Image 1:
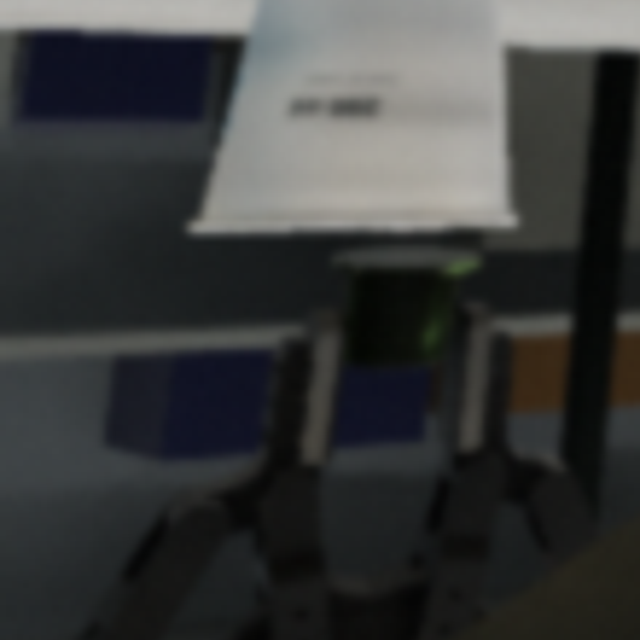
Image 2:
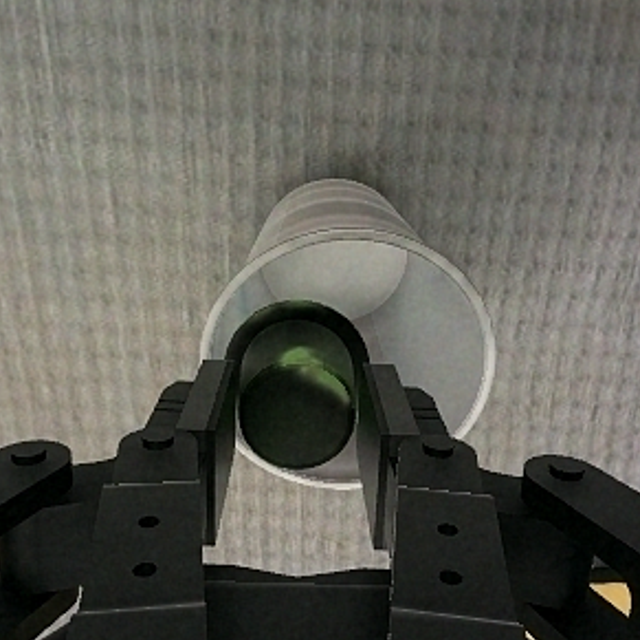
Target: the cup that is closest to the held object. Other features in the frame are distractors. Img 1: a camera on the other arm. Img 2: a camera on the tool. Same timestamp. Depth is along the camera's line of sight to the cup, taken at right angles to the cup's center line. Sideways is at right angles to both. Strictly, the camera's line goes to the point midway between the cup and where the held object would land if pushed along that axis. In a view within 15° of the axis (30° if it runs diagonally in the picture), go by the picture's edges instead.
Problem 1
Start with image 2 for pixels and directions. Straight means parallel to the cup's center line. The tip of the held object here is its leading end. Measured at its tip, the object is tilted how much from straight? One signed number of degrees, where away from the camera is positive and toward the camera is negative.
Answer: +10°
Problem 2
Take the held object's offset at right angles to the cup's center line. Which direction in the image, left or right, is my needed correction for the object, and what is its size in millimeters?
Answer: Right, 12.0 mm
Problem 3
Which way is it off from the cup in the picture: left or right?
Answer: Left
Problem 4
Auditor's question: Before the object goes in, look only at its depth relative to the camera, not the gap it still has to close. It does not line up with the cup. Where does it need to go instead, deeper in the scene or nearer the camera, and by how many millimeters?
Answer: Deeper in the scene, 6.1 mm
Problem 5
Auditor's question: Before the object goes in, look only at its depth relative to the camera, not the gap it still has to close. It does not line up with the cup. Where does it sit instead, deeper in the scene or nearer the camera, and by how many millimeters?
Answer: Nearer the camera, 6.1 mm
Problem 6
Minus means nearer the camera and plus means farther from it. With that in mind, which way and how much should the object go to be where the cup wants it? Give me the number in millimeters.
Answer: +6.1 mm
